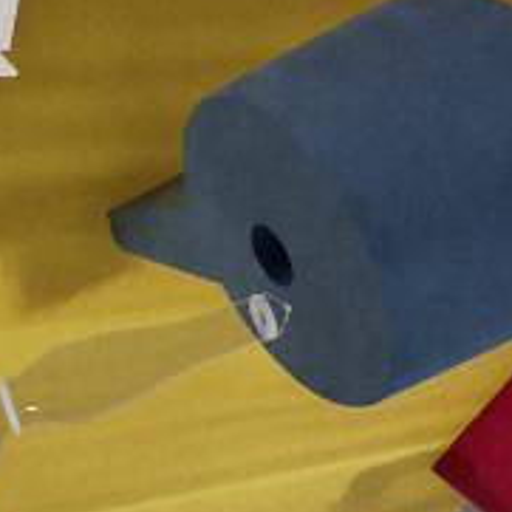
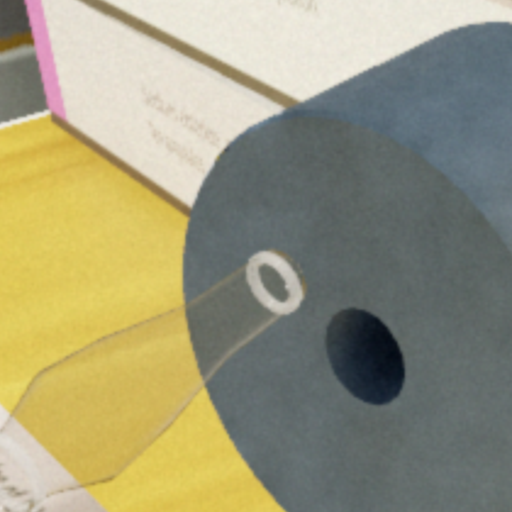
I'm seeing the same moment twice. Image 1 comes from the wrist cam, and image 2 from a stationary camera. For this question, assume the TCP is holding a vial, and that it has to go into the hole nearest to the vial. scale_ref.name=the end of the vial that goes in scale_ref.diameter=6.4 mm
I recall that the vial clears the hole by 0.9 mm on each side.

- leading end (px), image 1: [290, 307]
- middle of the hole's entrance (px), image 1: [271, 256]
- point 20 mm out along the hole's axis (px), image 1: [113, 334]
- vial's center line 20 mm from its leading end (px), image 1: [110, 370]
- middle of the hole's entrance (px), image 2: [364, 356]
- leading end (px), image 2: [299, 264]
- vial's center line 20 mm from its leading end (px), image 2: [122, 392]
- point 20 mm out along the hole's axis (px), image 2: [190, 455]
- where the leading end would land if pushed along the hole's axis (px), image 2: [328, 249]
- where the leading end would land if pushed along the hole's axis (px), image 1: [320, 292]
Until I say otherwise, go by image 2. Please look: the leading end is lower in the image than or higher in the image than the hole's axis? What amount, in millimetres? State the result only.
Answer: higher, 8.7 mm
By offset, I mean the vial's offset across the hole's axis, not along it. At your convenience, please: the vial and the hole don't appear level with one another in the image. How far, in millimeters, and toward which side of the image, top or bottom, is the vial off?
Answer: Toward the top, 8.7 mm
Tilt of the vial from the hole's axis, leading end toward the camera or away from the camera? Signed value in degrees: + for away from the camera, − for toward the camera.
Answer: -5
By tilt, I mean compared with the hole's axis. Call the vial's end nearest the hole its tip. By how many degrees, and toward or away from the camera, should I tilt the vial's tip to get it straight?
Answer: 5 degrees, away from the camera.
